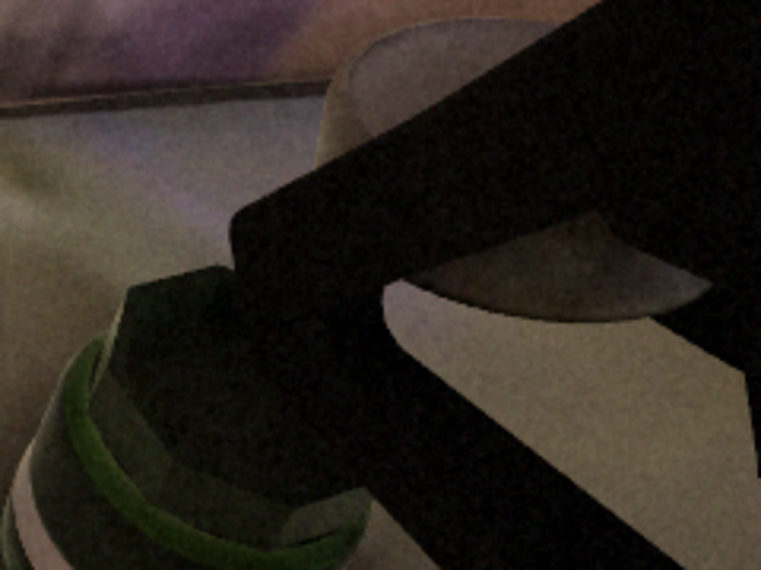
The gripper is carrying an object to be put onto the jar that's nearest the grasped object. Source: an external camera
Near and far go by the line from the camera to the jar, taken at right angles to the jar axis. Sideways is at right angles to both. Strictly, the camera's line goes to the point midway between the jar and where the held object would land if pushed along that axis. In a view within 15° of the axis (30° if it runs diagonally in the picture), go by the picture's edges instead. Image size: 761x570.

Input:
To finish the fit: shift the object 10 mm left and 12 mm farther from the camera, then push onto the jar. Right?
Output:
No. That move goes the wrong way. Tilt the object's rear end 17° right and 2° closer to the camera, pivoting on its lower end. Move the object 10 mm left and 12 mm closer to the camera. Then slide it straight on.
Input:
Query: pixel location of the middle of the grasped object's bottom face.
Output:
(515, 205)
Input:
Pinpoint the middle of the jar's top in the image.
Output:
(254, 379)
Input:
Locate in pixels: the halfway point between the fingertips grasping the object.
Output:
(406, 232)
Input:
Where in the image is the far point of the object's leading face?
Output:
(566, 118)
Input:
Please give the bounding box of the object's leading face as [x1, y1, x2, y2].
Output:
[312, 105, 731, 326]
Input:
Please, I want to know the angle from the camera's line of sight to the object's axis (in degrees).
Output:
58°
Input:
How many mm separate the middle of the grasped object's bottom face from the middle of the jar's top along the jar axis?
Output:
21 mm
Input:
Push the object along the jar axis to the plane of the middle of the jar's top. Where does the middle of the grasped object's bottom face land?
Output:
(409, 368)
